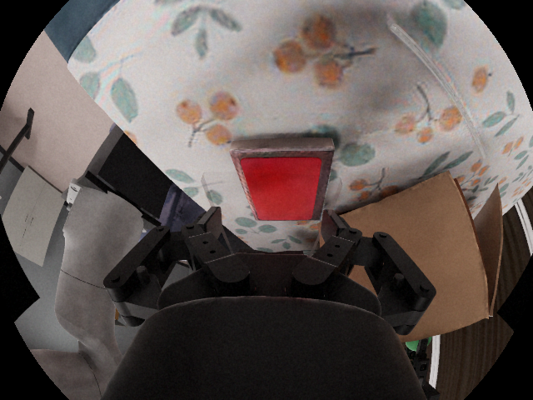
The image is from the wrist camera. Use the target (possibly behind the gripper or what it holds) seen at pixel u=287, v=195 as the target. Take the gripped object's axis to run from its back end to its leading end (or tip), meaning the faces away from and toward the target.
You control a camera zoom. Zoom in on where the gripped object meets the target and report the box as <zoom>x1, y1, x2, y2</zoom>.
<zoom>80, 0, 360, 280</zoom>
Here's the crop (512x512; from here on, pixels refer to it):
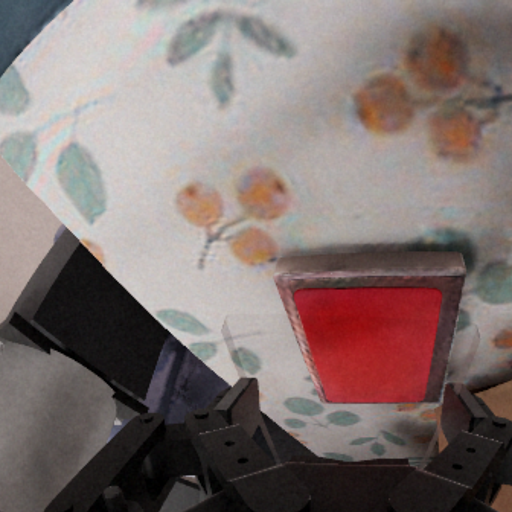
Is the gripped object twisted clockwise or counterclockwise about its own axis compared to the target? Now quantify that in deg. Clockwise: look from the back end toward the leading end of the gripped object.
Clockwise, 5.7°
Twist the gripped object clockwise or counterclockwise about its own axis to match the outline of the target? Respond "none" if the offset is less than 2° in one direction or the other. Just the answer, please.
Counterclockwise
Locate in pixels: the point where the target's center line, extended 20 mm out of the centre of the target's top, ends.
(380, 390)
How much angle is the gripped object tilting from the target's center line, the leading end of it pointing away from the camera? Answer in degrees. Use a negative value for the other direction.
5.3
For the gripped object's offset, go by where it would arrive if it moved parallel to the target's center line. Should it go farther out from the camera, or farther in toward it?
Farther out from the camera, 15 mm.
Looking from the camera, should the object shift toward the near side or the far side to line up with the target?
Far side
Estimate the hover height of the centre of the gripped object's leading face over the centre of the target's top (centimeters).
4.1 cm
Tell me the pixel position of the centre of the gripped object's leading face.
(352, 416)
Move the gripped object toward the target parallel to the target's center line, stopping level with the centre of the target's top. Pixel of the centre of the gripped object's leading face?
(355, 341)
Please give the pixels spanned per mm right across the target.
1.8
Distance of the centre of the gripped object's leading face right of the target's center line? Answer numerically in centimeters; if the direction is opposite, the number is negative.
-1.3
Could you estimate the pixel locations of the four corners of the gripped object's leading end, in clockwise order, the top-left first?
(223, 314), (489, 322), (418, 466), (281, 462)
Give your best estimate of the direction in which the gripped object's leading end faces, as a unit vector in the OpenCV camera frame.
[0.04, -0.80, 0.60]
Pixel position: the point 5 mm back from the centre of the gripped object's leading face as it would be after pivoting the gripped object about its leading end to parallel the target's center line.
(352, 427)
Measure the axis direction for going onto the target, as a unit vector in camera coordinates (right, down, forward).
[0.05, -0.85, 0.52]
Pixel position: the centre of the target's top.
(380, 357)
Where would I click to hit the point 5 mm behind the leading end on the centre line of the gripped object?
(352, 426)
